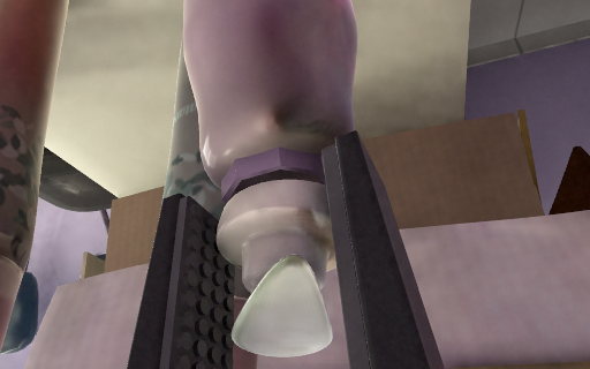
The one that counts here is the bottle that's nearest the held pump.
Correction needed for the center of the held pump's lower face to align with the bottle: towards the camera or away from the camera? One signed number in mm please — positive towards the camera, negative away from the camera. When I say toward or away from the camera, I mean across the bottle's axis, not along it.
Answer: 2.1
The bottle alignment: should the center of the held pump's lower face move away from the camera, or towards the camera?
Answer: Towards
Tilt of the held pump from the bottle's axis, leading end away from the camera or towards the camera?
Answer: Away
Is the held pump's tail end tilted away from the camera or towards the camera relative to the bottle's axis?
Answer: Towards
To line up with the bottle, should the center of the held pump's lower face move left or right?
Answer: Left
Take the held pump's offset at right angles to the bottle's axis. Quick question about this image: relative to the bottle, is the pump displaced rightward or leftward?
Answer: It's displaced rightward.
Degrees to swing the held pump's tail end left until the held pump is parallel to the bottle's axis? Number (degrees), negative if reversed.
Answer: -5
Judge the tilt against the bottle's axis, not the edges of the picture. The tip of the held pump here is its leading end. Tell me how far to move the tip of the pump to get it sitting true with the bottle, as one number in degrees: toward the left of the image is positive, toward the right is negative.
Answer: 5°
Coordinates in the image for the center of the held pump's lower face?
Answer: (290, 218)
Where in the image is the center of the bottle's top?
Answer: (279, 196)
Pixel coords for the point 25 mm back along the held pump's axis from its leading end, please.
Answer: (288, 324)
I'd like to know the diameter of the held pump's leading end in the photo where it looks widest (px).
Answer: 136 px
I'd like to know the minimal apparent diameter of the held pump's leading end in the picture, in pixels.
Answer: 76 px
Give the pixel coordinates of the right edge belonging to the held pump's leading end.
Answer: (357, 217)
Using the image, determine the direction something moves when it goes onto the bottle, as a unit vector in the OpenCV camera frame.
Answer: [-0.09, -0.87, 0.48]
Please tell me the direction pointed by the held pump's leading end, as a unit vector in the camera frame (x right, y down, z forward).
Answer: [0.00, -0.78, 0.63]
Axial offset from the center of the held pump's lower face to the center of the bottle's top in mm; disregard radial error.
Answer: 4.9 mm
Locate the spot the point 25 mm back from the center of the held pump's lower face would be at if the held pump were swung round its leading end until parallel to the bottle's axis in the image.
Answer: (300, 330)
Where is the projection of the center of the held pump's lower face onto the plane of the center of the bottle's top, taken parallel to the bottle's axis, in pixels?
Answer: (288, 199)
